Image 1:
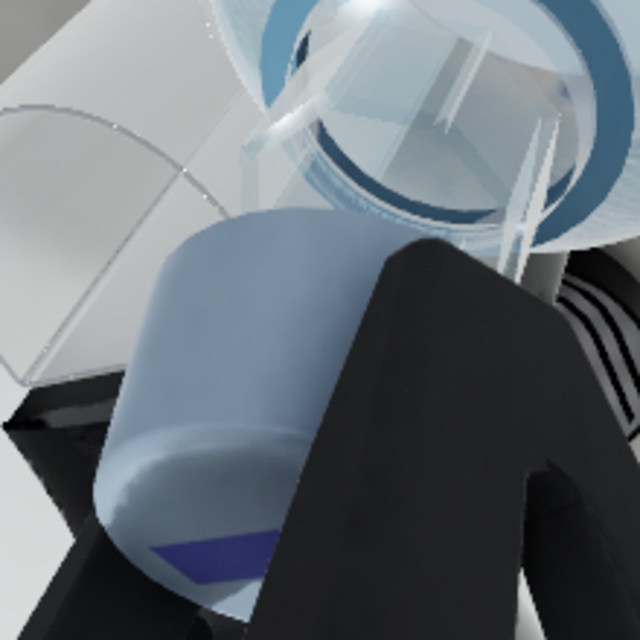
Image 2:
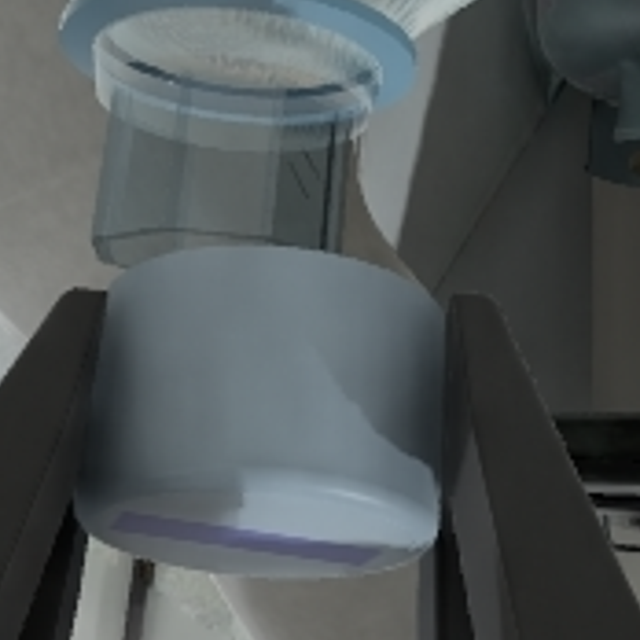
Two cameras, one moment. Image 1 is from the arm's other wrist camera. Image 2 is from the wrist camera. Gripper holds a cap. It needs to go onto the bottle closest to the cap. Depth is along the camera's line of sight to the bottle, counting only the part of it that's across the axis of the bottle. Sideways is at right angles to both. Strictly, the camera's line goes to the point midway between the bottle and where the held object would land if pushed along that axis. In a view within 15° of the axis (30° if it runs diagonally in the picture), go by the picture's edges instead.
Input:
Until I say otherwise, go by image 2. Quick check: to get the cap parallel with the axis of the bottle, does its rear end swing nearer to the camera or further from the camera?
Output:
Further
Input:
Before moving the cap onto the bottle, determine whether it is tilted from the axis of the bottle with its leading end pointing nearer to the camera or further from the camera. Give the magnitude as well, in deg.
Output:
Further, 12.7°
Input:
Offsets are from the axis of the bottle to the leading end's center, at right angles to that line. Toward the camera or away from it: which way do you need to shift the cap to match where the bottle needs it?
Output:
Away
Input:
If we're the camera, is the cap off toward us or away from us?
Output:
toward us
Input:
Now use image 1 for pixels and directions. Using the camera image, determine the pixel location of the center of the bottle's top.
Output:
(376, 227)
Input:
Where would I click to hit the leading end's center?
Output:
(338, 346)
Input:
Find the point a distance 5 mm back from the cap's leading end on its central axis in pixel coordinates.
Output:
(326, 401)
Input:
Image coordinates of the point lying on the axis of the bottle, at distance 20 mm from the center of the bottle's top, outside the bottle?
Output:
(278, 418)
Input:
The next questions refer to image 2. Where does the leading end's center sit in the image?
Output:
(275, 323)
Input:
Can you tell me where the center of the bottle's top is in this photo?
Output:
(216, 261)
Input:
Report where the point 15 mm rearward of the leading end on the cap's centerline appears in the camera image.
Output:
(258, 506)
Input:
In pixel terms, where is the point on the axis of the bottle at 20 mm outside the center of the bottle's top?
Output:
(189, 501)
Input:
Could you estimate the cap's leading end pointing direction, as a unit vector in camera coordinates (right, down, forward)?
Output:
[0.04, -0.83, 0.56]
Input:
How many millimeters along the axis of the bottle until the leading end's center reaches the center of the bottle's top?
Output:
5.7 mm
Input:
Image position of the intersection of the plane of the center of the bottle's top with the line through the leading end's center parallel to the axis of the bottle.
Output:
(282, 256)
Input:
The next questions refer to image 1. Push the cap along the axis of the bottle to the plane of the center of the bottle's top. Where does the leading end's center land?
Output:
(361, 298)
